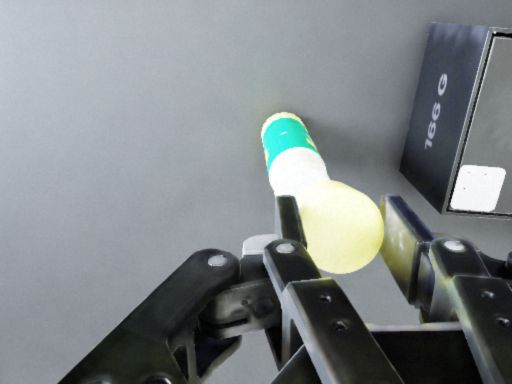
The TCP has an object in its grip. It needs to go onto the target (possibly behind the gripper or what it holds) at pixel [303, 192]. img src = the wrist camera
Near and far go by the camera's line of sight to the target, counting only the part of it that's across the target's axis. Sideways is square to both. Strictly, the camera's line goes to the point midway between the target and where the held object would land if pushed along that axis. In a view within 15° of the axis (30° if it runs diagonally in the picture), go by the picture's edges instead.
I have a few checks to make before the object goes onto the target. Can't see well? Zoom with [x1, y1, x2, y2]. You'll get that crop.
[250, 130, 400, 280]
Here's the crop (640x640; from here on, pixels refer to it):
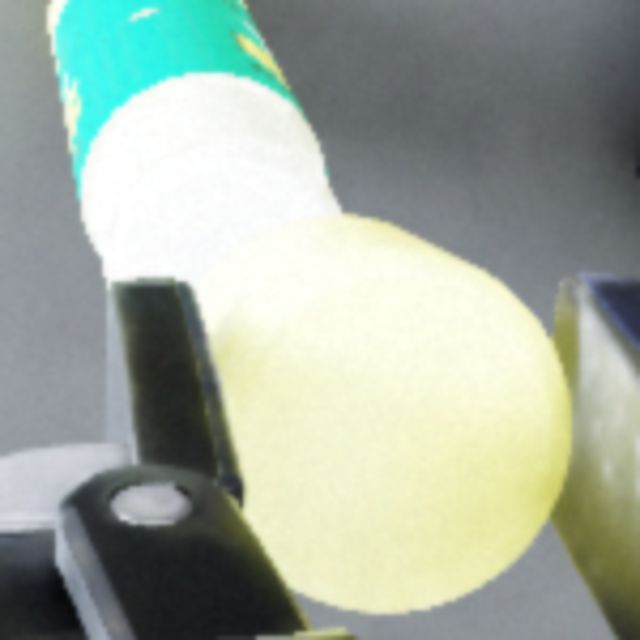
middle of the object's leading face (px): (330, 375)
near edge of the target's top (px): (190, 166)
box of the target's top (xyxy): [115, 159, 344, 372]
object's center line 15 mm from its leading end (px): (359, 403)
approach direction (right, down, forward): [-0.03, -0.36, 0.93]
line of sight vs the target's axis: 23°
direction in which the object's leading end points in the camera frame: [-0.02, -0.11, 0.99]
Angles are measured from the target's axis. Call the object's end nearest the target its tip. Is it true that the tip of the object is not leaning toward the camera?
Yes
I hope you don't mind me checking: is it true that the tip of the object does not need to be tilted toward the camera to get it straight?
No
